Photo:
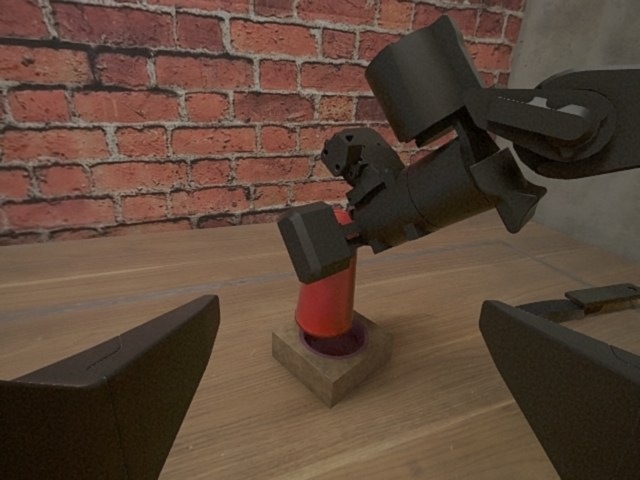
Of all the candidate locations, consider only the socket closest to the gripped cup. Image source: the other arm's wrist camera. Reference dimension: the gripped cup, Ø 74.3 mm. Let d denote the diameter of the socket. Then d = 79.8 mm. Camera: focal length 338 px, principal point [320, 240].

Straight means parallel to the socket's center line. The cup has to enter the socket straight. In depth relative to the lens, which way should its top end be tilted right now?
Away from the lens
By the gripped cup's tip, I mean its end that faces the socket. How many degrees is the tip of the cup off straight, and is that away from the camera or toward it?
4°, away from the camera
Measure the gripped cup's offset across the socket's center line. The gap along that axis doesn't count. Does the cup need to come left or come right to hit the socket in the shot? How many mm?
Right, 14.8 mm
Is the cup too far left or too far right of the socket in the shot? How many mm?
Left, 14.8 mm
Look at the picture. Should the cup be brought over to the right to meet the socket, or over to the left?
right
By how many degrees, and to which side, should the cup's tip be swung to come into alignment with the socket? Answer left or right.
2 degrees, right
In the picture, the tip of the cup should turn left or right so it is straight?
right
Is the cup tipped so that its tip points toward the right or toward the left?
Its tip points toward the left.
